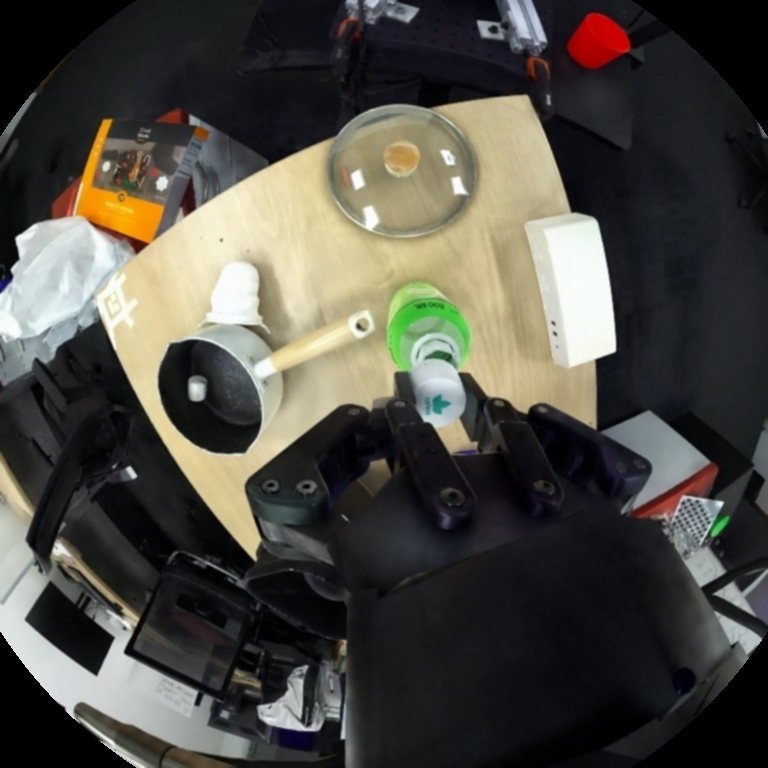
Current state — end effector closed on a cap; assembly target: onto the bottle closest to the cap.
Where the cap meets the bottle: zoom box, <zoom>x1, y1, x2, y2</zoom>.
<zoom>360, 310, 480, 430</zoom>
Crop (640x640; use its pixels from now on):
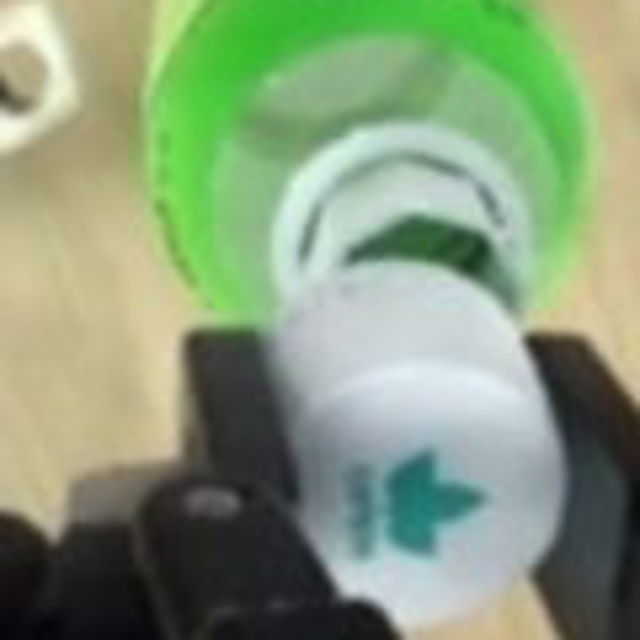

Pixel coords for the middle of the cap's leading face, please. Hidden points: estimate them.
(383,389)

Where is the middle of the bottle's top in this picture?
(422,305)

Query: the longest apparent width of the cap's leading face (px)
289 px

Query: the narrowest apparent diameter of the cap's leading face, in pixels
246 px

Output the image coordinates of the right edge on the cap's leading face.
(523,347)

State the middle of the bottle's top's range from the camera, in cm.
18.8 cm

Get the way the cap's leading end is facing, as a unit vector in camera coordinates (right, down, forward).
[-0.01, -0.52, 0.85]

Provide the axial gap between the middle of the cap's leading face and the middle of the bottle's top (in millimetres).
17.7 mm

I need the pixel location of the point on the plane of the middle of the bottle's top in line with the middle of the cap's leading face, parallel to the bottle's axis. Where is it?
(368,327)

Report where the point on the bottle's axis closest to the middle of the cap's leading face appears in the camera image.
(442,366)

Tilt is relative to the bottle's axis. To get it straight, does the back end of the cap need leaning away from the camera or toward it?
Toward the camera

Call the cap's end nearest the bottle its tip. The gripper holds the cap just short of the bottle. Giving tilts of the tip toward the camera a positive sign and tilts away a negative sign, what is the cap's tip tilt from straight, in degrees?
+8.7°
